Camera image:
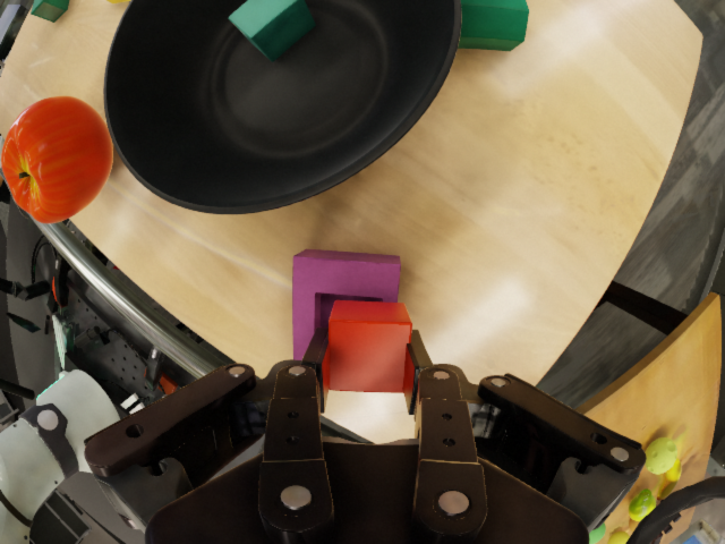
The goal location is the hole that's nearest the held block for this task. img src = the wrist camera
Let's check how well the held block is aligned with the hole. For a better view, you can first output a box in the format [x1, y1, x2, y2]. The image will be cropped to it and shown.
[260, 240, 460, 440]
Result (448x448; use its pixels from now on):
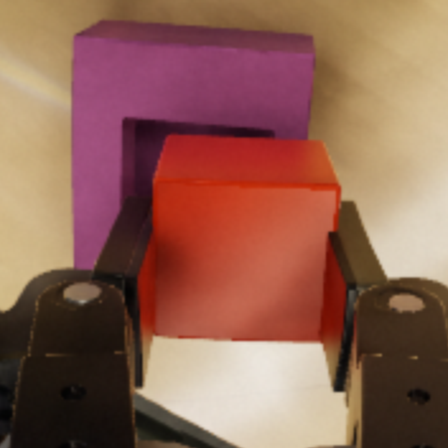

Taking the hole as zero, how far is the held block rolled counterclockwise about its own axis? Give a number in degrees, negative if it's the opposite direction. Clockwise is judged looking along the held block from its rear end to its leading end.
1

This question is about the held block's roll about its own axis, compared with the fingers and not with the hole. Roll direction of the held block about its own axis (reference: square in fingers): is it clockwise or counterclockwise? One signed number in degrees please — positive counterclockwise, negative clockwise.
0

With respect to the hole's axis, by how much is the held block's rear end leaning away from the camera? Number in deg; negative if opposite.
-2

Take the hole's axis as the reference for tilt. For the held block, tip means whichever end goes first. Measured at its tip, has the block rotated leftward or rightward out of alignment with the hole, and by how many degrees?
Leftward, 5°

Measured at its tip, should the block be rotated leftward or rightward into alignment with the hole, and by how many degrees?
Rightward, 5°

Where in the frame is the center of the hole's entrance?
[194, 195]

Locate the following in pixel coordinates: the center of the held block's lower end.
[241, 209]

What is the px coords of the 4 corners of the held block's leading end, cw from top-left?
[166, 132], [324, 139], [311, 279], [163, 273]

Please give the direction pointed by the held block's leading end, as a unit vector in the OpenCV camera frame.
[0.01, -0.21, 0.98]

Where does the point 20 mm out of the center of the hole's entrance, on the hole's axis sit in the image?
[180, 232]

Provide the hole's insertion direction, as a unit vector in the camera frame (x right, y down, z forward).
[0.09, -0.21, 0.97]

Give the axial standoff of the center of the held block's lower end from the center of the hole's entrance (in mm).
7 mm

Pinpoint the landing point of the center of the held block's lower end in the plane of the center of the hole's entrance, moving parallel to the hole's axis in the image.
[244, 197]
